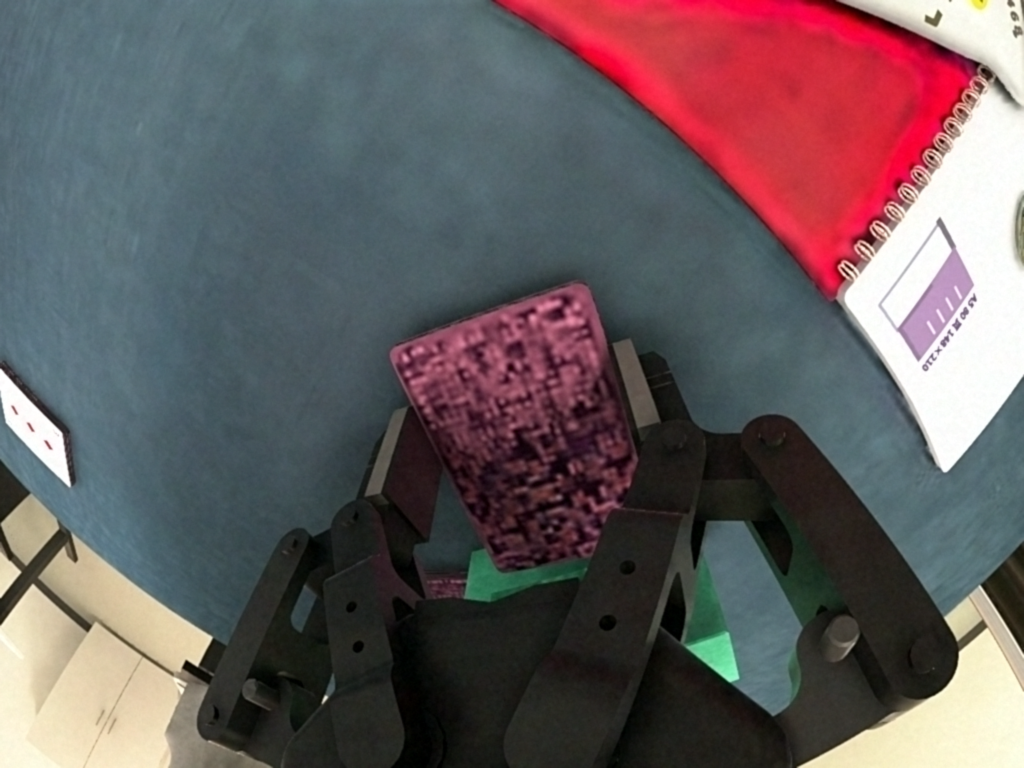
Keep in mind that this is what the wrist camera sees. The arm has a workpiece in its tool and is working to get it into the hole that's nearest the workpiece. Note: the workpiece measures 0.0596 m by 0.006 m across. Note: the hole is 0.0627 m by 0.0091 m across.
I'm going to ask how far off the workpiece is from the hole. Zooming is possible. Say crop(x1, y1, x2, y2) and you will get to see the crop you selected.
crop(350, 328, 790, 768)
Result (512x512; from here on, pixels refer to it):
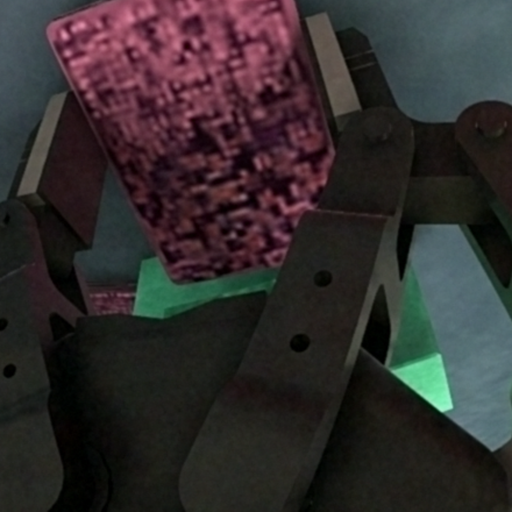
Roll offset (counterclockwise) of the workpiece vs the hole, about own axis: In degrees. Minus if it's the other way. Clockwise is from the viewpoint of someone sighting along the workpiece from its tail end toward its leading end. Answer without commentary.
-1
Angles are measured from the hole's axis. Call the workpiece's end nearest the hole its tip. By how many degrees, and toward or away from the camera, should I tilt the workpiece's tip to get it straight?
3 degrees, away from the camera.
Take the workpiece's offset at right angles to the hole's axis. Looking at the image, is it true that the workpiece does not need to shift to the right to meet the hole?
Yes
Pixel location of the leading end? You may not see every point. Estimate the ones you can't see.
(265, 262)
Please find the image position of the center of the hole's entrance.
(248, 297)
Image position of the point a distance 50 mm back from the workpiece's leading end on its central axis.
(211, 127)
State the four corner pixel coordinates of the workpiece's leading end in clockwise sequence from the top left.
(177, 273), (357, 233), (360, 246), (175, 286)
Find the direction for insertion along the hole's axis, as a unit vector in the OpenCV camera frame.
[0.44, 0.81, 0.38]
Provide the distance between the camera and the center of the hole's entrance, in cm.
17.5 cm
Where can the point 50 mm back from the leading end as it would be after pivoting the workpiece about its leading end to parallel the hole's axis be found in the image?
(193, 142)
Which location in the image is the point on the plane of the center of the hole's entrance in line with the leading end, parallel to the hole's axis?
(279, 285)
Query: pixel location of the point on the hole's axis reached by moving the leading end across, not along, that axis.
(233, 275)
